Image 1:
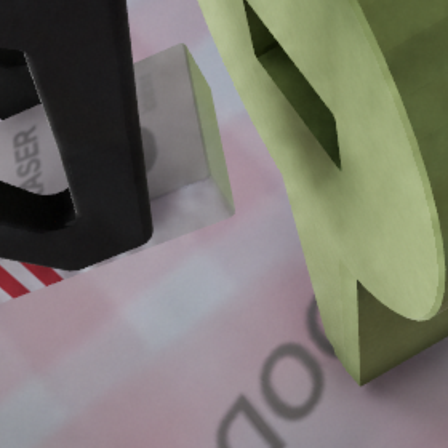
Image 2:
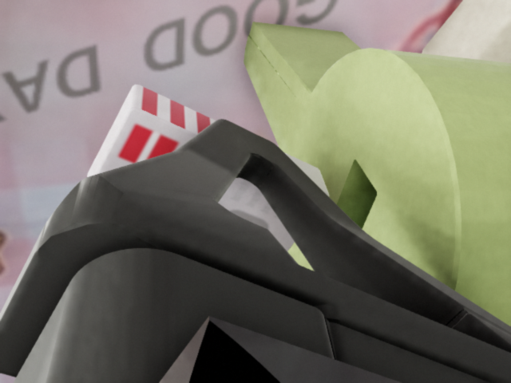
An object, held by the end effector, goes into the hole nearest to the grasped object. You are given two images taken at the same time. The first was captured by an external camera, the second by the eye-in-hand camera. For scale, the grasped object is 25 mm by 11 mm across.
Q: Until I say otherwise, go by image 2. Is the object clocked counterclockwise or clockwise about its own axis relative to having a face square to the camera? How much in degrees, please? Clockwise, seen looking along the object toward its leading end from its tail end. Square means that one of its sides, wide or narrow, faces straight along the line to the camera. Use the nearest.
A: 30° clockwise

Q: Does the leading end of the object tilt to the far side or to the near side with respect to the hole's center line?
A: Far side

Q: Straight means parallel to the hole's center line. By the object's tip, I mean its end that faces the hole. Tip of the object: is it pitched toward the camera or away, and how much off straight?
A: Away, 5°

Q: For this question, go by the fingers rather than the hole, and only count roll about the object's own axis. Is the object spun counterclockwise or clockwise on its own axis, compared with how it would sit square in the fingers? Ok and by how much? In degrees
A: 1° counterclockwise

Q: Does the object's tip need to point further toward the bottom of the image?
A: No

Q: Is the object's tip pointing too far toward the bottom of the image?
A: Yes

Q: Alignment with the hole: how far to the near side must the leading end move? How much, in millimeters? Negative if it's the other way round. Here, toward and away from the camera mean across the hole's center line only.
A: -0.6

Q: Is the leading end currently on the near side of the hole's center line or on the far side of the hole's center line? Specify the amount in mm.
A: 0.6 mm to the near side

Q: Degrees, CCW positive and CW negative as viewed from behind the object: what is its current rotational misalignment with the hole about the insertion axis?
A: 2°

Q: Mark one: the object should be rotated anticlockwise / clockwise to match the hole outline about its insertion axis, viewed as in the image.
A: clockwise
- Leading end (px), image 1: [210, 127]
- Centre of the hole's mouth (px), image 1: [292, 84]
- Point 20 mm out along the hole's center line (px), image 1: [175, 152]
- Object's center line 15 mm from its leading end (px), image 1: [120, 164]
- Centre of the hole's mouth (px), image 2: [347, 220]
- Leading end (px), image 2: [295, 222]
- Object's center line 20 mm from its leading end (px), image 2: [219, 190]
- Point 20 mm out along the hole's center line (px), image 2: [269, 220]
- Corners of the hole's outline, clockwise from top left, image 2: [354, 158], [377, 193], [339, 279], [321, 242]
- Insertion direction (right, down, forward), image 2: [0.94, 0.01, 0.34]
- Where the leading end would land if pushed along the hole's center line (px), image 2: [348, 222]
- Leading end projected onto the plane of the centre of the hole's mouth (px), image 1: [291, 80]
